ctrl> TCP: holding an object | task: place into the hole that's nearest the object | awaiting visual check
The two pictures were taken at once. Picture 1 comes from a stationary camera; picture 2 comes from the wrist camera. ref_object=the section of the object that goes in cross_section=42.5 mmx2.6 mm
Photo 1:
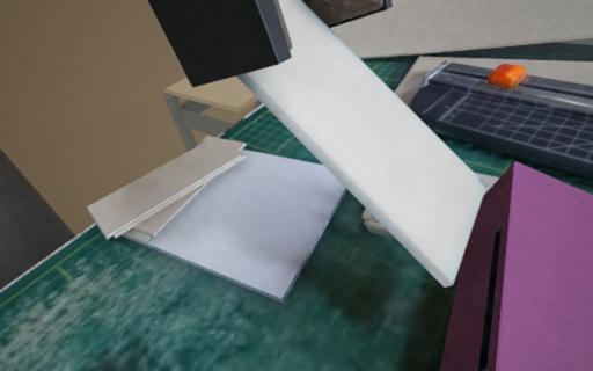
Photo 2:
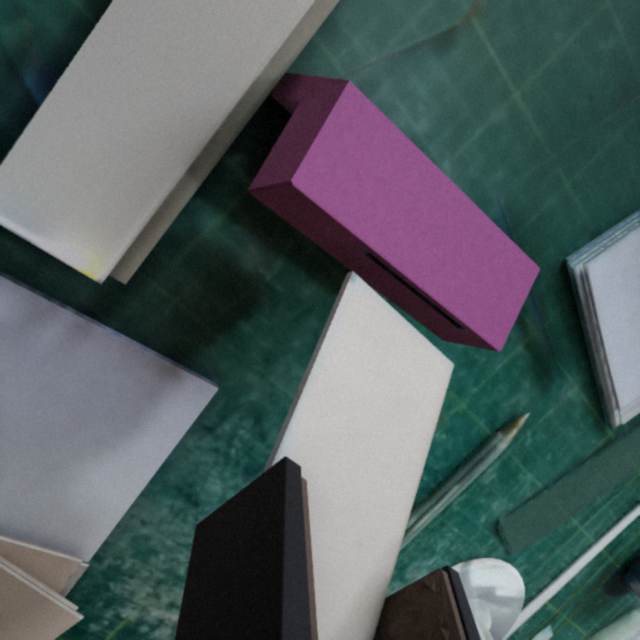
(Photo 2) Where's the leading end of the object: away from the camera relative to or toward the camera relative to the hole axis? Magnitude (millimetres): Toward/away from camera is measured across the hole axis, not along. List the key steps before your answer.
Photo 2: leading end at (403, 319), hole at (416, 292)
Photo 1: leading end at (470, 230), hole at (491, 289)
Let g be the gap along the axis, d the offset away from photo 2's camera, and s the offset to the right in photo 2
s ≈ 0.2 mm
In photo 2 it looks 7.9 mm out along the axis: 0.96 g + 0.29 d = 7.9
In photo 1 it looks -11.0 mm across the axis (down is positive): 0.98 d + 0.22 s = -11.0
Solving: g = 11.6 mm, d = -11.3 mm
Answer: Toward, 11.3 mm
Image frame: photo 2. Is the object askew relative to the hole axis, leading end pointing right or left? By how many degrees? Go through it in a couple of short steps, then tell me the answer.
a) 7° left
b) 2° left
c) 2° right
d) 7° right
Leading end at (403, 319)
50 mm back along its center line: (343, 490)
If it were straight, that would be at (317, 486)
The difference has a component of 23.7 px right
At about 4.14 px/mm, that's 23.7 / 4.14 = 5.7 mm
Its tail end leans asin(5.7 / 50) = 7° that way, so its leading end points left
Answer: a
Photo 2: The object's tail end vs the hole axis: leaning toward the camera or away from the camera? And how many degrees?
Toward, 20°
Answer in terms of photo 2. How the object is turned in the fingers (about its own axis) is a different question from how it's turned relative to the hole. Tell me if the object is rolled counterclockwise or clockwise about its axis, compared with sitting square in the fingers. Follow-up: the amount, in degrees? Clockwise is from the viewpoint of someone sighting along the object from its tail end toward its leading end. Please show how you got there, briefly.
Across its leading end, its midline runs from (350, 271) to (452, 361)
Square in the fingers, that would run from (351, 271) to (450, 361)
So it's rolled about 1° counterclockwise
Answer: Counterclockwise, 1°
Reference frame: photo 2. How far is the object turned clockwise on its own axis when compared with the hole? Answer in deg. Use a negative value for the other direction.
-3
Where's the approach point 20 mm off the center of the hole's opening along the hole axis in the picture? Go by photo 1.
(418, 250)
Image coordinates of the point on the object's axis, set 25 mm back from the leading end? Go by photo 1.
(401, 161)
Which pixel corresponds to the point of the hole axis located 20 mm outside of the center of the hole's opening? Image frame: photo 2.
(386, 352)
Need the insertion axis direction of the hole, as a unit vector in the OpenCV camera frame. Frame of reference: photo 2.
[0.47, -0.86, 0.17]
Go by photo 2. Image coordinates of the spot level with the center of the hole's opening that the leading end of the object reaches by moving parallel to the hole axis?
(422, 282)
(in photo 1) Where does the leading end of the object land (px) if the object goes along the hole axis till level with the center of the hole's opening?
(516, 252)
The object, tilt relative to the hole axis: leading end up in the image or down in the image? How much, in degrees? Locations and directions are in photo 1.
Down, 18°
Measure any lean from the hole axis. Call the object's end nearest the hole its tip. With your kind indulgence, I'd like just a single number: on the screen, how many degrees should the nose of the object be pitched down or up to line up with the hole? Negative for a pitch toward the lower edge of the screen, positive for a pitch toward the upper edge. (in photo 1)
+18°
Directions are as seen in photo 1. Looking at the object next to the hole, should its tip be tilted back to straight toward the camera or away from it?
Its tip should be tilted back toward the camera.
